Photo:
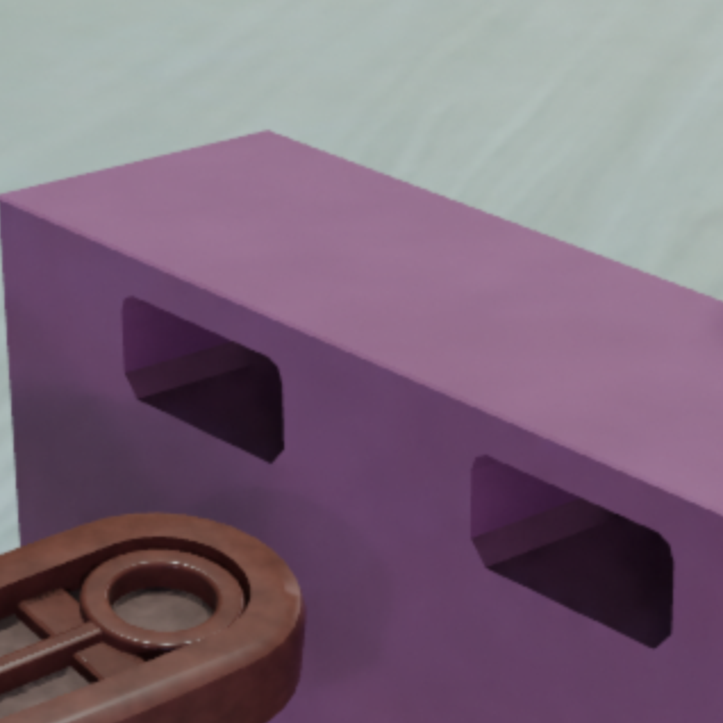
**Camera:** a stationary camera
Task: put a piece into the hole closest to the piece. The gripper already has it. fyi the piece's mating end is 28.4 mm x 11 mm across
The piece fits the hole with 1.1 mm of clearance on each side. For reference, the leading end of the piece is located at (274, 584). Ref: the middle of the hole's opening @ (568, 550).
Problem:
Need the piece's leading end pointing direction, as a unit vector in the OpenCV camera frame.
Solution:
[0.71, -0.32, 0.63]
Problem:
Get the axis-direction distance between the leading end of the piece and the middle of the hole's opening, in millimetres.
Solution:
27.2 mm
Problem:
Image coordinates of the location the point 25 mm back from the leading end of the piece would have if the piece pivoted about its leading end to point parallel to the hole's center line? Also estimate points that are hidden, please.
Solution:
(68, 659)
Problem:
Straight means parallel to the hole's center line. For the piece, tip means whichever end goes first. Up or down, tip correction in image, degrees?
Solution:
Down 2°
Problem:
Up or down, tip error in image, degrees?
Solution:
Up 2°
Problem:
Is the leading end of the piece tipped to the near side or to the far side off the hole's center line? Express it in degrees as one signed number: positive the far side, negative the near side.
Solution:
-2
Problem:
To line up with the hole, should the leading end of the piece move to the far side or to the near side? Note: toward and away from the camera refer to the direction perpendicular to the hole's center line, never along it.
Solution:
Near side
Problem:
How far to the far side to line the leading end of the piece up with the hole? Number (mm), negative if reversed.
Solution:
-12.4
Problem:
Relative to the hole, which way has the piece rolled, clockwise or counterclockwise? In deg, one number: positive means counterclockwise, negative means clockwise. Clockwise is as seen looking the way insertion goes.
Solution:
-12
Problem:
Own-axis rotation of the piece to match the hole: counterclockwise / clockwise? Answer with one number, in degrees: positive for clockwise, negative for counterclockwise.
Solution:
-12
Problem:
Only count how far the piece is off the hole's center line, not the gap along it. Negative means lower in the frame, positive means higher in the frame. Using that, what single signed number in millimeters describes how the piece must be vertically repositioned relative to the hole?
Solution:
-7.3 mm
